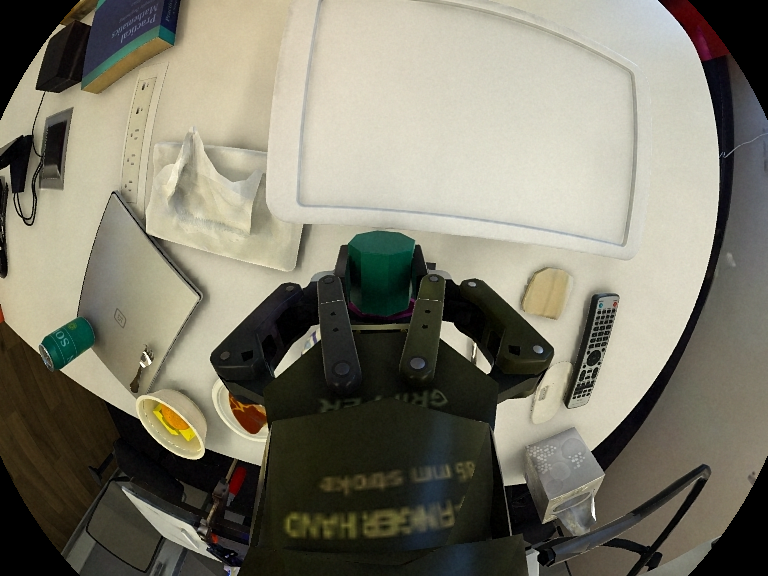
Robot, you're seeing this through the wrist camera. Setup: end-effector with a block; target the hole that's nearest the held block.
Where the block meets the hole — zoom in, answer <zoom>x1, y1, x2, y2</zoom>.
<zoom>320, 210, 470, 360</zoom>
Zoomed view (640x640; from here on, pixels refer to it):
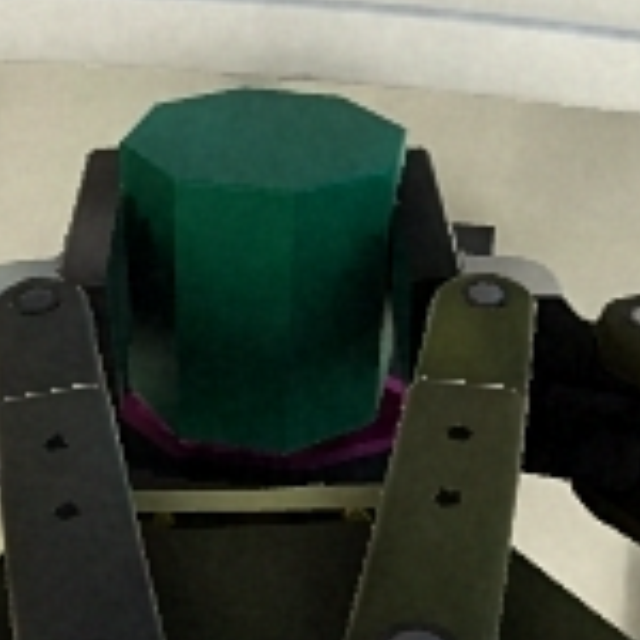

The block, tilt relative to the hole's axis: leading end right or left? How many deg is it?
0 deg

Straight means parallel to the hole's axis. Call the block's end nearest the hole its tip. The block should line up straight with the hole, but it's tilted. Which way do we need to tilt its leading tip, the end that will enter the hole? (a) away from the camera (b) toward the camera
b

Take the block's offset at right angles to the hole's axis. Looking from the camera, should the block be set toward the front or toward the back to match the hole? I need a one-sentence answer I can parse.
It should be set toward the back.

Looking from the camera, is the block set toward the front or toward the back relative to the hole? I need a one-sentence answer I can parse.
It is set toward the front.
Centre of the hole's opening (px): x=272, y=402
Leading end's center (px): x=261, y=379
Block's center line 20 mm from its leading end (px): x=263, y=261
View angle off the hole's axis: 68 deg
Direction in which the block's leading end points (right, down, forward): [-0.02, 0.86, 0.51]
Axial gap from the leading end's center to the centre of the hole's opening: 7.8 mm
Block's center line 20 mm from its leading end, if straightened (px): x=263, y=251
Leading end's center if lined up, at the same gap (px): x=273, y=357
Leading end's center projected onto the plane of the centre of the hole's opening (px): x=260, y=425
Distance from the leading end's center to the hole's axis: 9.7 mm
